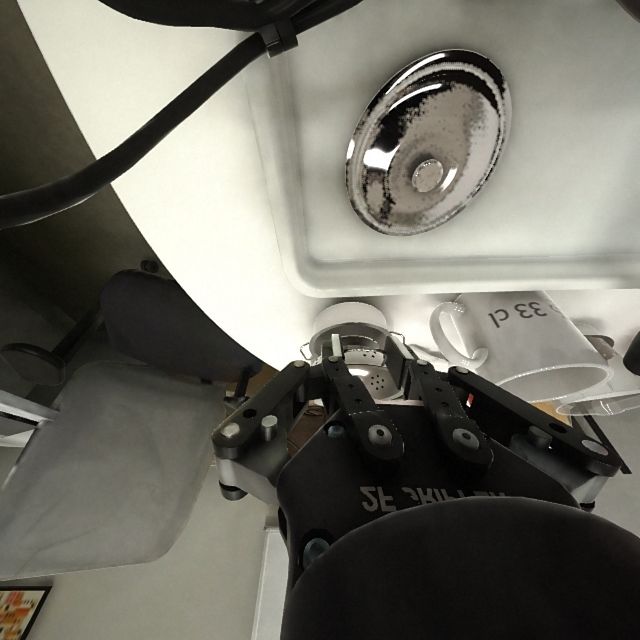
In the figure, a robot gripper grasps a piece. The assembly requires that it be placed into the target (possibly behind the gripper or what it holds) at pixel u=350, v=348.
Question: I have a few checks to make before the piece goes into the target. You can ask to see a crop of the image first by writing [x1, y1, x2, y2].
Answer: [240, 230, 400, 390]
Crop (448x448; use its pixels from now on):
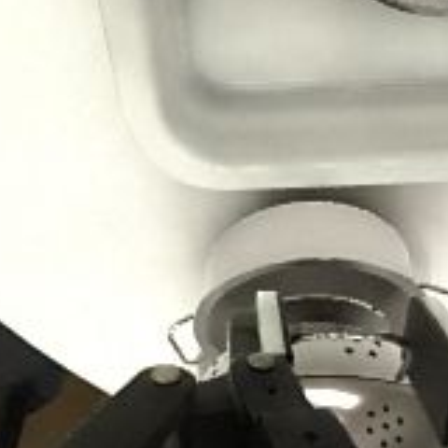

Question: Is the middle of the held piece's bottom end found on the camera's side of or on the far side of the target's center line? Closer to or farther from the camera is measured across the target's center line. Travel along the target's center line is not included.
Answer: Camera's side
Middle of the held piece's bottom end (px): (312, 336)
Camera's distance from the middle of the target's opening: 26.7 cm

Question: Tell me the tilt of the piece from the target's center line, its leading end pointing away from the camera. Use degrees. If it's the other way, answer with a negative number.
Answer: -2

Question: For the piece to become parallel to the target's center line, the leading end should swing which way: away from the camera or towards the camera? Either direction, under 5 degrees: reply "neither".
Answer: neither
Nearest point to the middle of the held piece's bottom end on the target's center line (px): (313, 372)
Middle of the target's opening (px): (310, 331)
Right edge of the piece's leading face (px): (390, 333)
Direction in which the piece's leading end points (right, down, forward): [0.04, -0.80, 0.60]
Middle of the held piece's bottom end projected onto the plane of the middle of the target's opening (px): (309, 293)
